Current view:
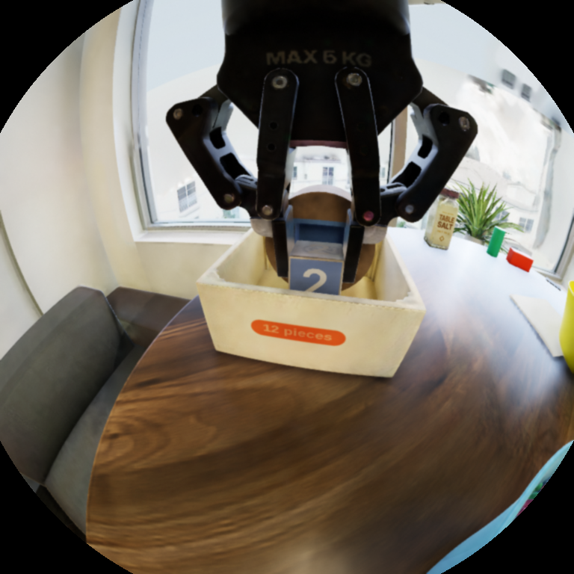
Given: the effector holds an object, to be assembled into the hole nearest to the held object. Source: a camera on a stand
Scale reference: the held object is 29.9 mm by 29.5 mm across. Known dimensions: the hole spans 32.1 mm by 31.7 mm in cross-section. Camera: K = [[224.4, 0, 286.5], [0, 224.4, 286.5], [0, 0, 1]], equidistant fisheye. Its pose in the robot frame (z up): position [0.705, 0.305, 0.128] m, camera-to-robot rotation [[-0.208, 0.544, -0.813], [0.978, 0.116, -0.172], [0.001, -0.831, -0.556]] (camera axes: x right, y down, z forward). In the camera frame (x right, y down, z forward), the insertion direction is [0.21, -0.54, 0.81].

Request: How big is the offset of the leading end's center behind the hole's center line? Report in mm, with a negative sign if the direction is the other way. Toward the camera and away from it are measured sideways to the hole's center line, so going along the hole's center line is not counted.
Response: +9.6
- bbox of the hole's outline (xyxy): [294, 222, 346, 271]
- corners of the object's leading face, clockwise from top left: (296, 239), (342, 243), (337, 284), (295, 280)
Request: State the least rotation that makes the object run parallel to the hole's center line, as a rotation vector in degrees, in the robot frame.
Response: [0, 4, -1]
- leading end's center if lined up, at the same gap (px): (318, 249)
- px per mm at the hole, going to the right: 1.5
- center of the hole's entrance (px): (319, 248)
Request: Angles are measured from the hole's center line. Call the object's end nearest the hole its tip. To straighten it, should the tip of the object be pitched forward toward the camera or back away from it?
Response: The tip should be pitched forward toward the camera.
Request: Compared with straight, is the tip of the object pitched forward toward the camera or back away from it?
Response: The tip is pitched back away from the camera.
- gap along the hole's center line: 1.5 mm
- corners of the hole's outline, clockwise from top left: (295, 222), (346, 227), (341, 271), (294, 266)
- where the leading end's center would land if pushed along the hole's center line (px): (318, 261)
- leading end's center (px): (318, 262)
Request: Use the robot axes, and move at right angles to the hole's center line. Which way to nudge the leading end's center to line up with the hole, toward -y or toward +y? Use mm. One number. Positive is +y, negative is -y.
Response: 0.0
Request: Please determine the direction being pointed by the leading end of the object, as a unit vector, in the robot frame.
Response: [-1.00, -0.02, -0.08]
